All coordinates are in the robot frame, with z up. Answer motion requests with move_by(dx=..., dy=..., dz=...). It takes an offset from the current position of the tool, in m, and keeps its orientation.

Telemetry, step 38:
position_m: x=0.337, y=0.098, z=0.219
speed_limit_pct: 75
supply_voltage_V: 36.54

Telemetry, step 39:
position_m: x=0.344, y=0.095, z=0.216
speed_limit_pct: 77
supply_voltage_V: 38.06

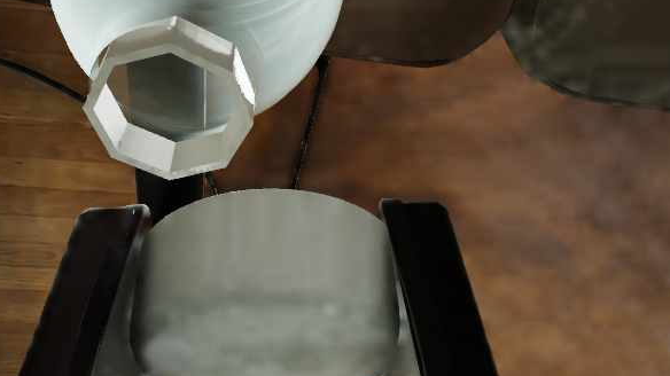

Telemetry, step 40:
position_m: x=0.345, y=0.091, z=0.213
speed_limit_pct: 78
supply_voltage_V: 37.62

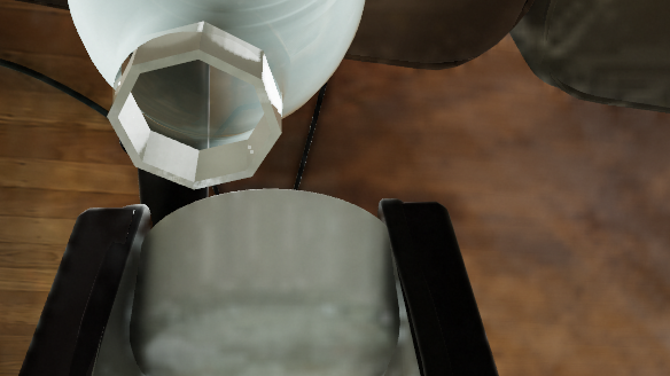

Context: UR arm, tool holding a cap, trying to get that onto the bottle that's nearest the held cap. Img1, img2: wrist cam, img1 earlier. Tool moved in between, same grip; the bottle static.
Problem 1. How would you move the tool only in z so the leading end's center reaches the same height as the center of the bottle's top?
move_by(dx=0.000, dy=0.000, dz=-0.028)
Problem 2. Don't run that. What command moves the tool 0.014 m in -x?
move_by(dx=-0.014, dy=0.000, dz=0.000)
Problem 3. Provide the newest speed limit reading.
78%
